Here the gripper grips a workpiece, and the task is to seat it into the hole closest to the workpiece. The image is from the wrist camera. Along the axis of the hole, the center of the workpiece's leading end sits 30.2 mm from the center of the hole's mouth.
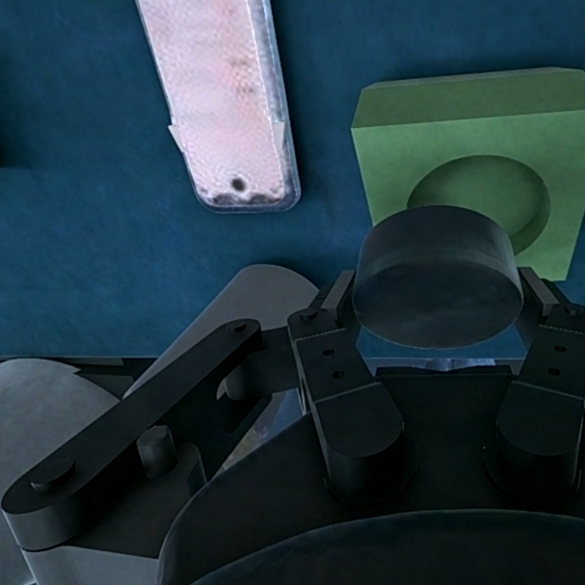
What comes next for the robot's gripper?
Swing the workpiece's tail end 4.3 degrees closer to the camera, pivoting on its leading end. Shift the workpiece 19.4 mm right and 5.8 mm farther from the camera. Then guide it straight in.

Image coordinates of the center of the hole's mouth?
(477, 217)

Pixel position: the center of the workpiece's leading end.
(436, 260)

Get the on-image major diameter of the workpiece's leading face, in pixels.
152

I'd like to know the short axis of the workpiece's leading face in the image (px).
97

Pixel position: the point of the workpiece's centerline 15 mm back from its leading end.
(437, 291)

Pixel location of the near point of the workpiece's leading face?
(426, 204)

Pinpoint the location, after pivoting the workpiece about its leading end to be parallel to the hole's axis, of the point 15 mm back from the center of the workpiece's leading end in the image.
(437, 289)

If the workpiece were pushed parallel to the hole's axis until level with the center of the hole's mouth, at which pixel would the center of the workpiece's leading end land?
(434, 212)
